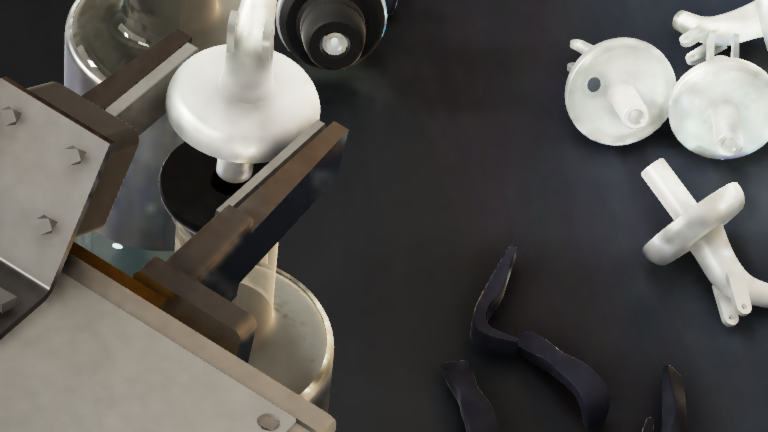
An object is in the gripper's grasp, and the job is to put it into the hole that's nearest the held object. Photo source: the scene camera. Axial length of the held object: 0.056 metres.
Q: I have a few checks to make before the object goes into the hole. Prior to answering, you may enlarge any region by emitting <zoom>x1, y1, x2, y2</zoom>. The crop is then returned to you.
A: <zoom>150, 40, 330, 220</zoom>
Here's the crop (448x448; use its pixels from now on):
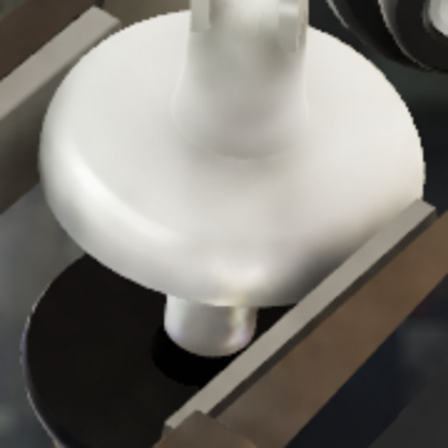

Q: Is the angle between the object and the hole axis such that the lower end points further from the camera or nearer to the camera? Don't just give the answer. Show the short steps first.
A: If it were straight, the object would be seen about 44° from end-on
It's seen about 47° from end-on
Its back end leans 47 - 44 = 3° further from the camera, so its lower end points nearer to the camera
Final answer: Nearer

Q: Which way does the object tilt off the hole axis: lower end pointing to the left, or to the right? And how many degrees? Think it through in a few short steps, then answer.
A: Lower end at (209, 328)
30 mm back along its center line: (242, 87)
If it were straight, that would be at (224, 97)
The difference has a component of 17.3 px to the right
At about 11.13 px/mm, that's 17.3 / 11.13 = 1.6 mm
Its back end leans asin(1.6 / 30) = 3° that way, so its lower end points to the left
Final answer: Left, 3°
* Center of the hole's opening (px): (200, 350)
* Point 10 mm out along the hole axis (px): (205, 275)
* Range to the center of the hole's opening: 69.8 cm
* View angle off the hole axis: 44°
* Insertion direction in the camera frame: [-0.08, 0.68, 0.73]
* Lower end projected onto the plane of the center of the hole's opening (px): (207, 352)
